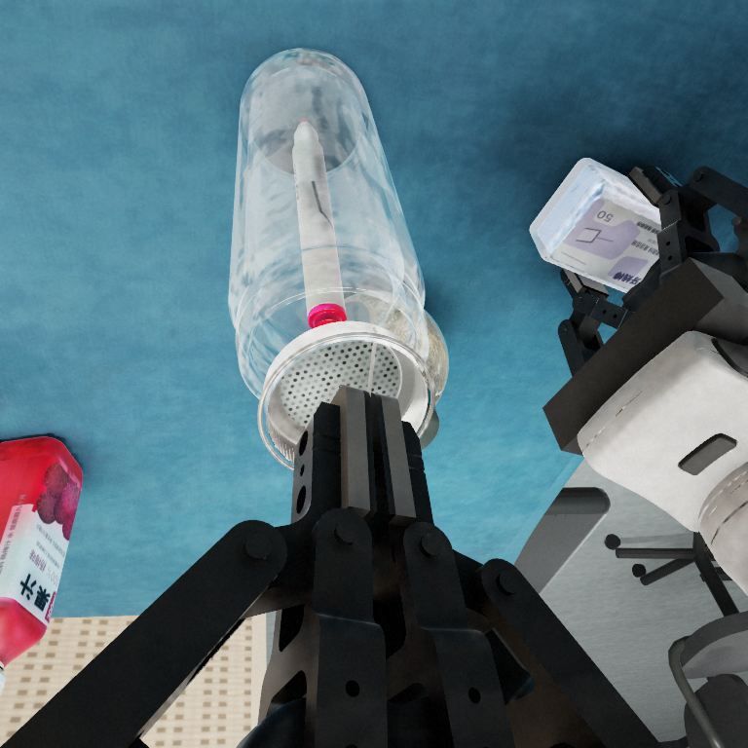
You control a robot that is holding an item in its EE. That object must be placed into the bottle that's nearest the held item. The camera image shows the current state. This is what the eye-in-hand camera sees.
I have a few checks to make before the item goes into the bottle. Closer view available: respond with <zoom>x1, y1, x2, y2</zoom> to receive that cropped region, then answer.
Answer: <zoom>170, 260, 450, 540</zoom>
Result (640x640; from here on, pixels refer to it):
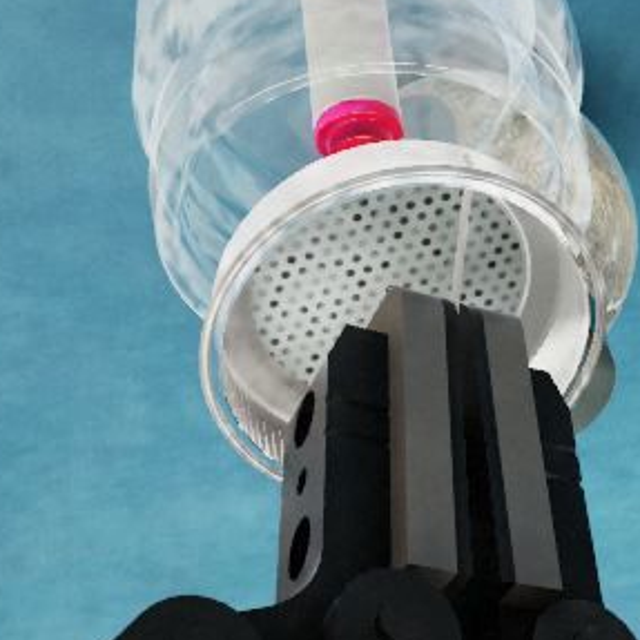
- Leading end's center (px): (389, 287)
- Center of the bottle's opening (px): (378, 232)
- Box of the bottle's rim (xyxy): [176, 76, 573, 358]
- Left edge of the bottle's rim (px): (179, 257)
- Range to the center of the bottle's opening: 18.6 cm
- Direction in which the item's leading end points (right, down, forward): [-0.23, -0.54, 0.81]
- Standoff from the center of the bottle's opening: 10 mm
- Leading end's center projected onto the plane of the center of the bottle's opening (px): (382, 235)

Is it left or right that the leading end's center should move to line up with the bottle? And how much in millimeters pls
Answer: Left, 1 mm

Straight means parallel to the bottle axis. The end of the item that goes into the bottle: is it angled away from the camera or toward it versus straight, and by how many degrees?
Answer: Away from the camera, 12°

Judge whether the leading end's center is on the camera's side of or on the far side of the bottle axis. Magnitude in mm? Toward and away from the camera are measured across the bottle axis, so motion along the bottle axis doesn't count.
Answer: Far side, 1 mm

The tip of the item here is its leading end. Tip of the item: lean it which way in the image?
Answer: Right

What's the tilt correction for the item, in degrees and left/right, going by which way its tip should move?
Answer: 7° right
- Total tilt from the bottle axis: 13°
